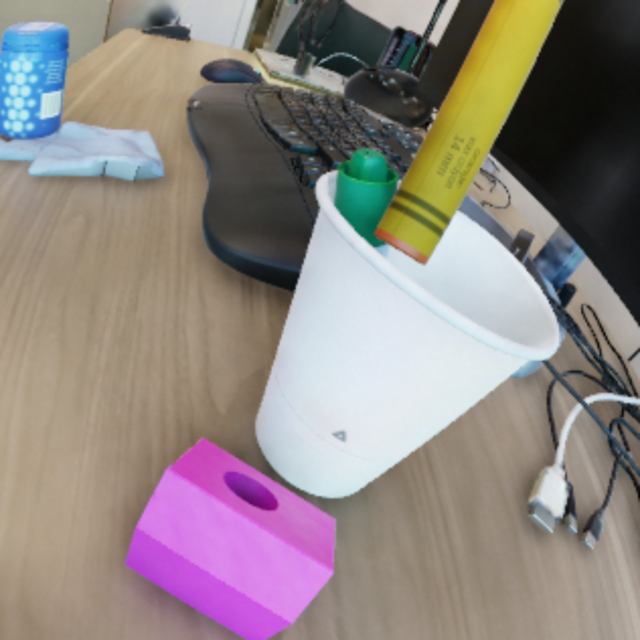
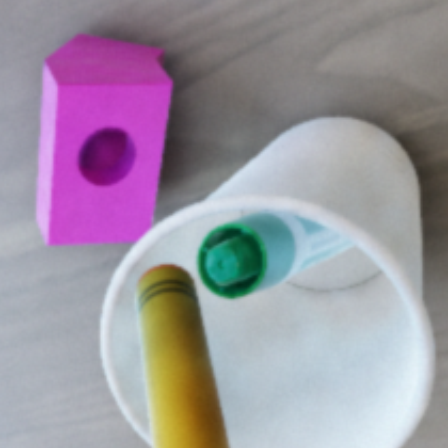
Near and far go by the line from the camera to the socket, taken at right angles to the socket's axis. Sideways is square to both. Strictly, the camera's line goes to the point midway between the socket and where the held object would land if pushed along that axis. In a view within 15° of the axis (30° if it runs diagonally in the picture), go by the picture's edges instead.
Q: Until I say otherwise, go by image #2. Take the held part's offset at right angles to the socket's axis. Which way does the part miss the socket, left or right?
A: left
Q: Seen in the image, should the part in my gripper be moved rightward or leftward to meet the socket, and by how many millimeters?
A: Rightward, 3.0 mm
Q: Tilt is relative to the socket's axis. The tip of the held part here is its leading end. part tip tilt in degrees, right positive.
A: 9
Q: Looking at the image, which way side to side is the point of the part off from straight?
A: Right
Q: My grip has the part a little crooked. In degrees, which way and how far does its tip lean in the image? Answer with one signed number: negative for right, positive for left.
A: -9°
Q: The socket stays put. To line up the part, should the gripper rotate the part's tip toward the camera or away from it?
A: Rotate the tip 6° toward the camera.
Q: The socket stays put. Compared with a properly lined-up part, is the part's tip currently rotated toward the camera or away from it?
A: The tip is rotated 6° away from the camera.
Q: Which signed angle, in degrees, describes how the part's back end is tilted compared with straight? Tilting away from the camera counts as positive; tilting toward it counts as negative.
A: -6°
